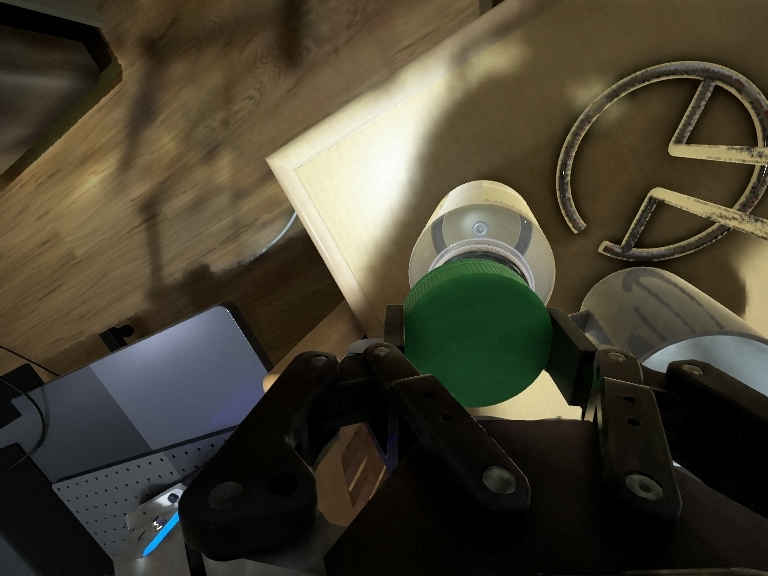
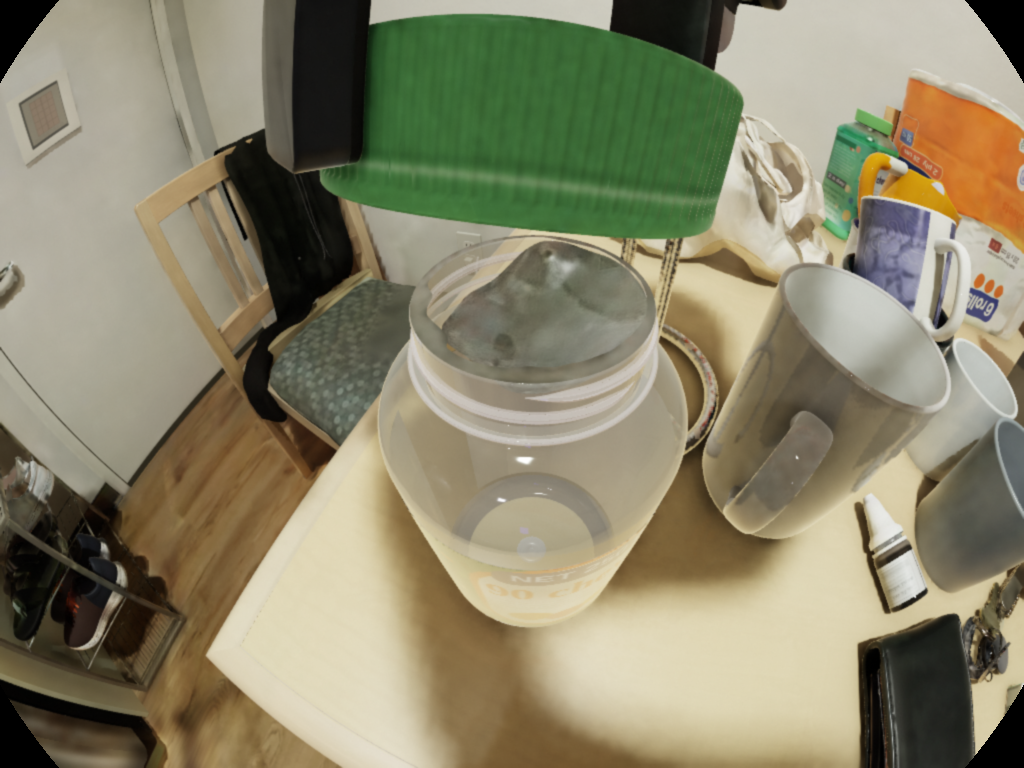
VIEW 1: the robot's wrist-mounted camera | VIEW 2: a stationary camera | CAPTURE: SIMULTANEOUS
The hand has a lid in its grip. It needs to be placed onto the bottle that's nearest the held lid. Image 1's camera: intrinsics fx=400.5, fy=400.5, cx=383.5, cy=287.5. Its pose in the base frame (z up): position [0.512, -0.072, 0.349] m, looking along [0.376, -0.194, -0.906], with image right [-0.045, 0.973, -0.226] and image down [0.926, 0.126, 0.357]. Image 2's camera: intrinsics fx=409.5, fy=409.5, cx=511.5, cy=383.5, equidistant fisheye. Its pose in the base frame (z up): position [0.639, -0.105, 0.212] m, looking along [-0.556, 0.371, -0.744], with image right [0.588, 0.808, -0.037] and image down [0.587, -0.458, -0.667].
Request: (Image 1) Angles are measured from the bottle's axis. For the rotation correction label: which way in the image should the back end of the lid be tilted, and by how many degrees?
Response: Left, 12°
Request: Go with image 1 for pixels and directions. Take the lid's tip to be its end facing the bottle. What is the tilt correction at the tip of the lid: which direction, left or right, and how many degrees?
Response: Right, 12°
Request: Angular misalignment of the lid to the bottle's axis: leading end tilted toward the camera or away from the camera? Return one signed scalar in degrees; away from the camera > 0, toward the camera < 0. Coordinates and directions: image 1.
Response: 1
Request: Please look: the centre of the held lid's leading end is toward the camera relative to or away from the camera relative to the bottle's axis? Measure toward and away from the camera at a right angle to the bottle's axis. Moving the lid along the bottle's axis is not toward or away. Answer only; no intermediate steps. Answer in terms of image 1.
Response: Away
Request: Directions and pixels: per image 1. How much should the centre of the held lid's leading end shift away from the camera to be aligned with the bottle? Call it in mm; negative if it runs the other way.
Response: -2
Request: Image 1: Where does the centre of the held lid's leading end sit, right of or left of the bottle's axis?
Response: Left
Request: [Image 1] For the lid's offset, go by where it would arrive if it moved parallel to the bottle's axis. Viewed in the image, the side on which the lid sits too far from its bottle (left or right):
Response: Left
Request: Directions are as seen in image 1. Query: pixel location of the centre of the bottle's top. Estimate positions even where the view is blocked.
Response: (478, 298)
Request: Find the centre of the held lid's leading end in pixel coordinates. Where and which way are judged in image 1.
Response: (467, 324)
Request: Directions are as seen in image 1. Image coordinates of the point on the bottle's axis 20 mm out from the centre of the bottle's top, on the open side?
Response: (477, 316)
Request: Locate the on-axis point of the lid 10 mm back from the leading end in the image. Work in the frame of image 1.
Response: (472, 335)
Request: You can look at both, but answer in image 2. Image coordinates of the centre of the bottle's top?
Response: (532, 291)
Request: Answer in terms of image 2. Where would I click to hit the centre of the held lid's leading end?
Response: (519, 172)
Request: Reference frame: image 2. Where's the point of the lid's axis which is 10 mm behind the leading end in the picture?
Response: (527, 110)
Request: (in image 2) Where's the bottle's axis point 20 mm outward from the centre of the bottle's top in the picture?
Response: (531, 196)
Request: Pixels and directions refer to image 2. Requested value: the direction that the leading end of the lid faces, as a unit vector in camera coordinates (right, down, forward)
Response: [-0.11, 0.76, 0.64]
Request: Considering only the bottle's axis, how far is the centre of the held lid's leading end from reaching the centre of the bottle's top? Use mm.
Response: 26 mm
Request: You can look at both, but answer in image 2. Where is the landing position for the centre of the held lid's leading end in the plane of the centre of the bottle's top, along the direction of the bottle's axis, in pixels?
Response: (523, 303)
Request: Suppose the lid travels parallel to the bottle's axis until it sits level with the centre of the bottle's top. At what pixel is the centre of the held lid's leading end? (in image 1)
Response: (469, 301)
